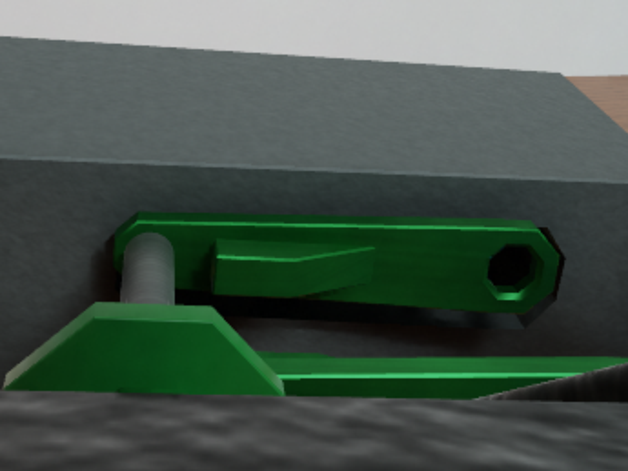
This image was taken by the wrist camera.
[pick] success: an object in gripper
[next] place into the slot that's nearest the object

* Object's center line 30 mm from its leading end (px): (378, 355)
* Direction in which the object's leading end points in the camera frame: [-0.15, -0.22, 0.96]
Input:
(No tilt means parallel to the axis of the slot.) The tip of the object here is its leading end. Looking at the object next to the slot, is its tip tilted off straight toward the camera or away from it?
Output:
Its tip is tilted off away from the camera.
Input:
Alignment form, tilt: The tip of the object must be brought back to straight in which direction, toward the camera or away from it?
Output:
The tip must be brought back 6.7° toward the camera.
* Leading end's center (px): (339, 252)
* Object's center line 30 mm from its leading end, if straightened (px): (388, 376)
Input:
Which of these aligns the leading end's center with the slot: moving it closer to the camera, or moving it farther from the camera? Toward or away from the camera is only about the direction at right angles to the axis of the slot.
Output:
Farther
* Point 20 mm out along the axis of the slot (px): (380, 353)
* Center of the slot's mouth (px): (349, 276)
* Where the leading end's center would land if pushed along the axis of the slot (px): (334, 241)
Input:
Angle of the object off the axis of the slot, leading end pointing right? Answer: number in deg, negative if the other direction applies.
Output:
0.4
